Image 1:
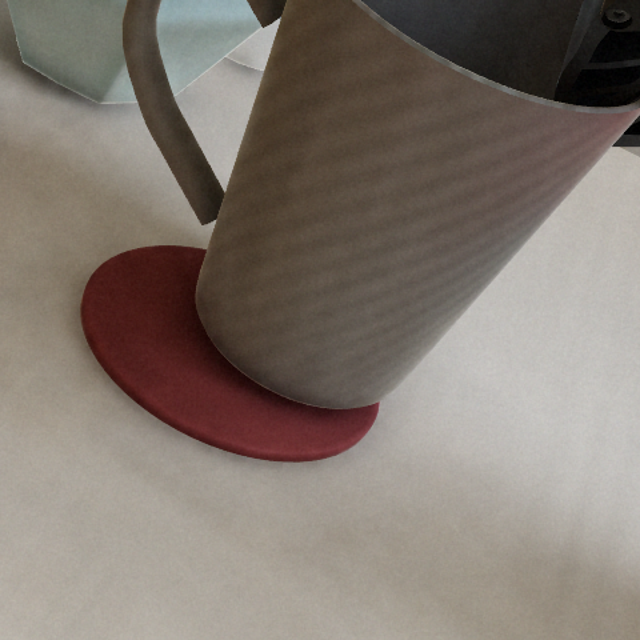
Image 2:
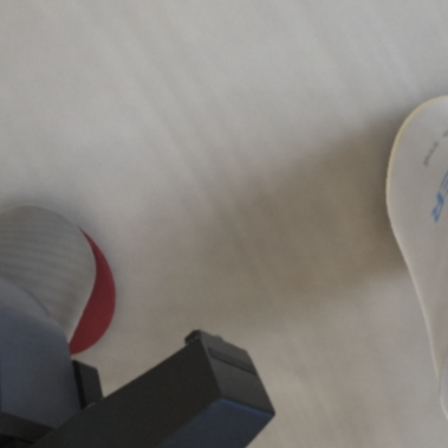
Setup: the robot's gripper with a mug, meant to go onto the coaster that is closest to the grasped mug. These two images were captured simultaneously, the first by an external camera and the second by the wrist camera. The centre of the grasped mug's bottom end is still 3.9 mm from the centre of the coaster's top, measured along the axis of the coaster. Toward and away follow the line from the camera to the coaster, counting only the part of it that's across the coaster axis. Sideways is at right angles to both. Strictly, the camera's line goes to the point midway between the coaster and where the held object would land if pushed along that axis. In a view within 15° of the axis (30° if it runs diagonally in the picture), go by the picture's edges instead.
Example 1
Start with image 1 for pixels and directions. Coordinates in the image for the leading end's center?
(297, 332)
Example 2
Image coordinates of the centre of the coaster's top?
(235, 341)
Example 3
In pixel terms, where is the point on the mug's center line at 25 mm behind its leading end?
(335, 264)
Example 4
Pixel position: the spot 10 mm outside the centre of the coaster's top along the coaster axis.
(248, 313)
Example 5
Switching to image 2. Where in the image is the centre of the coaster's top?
(36, 287)
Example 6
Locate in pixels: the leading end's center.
(38, 260)
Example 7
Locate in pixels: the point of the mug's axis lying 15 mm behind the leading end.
(26, 273)
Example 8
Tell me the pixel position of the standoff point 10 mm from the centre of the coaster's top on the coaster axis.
(27, 295)
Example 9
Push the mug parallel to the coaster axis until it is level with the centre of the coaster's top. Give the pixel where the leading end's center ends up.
(42, 257)
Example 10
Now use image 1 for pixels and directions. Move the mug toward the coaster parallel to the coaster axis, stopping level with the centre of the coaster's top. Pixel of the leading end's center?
(292, 342)
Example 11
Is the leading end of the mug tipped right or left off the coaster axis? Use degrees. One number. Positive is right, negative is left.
-1
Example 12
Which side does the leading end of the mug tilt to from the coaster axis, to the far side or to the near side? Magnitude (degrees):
3° to the far side
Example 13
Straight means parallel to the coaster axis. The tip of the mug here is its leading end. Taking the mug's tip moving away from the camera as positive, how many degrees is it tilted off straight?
3°
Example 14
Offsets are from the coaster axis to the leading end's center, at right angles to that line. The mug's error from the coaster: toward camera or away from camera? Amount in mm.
Away from camera, 12.7 mm.
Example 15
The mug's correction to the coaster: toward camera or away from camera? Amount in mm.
Toward camera, 12.7 mm.
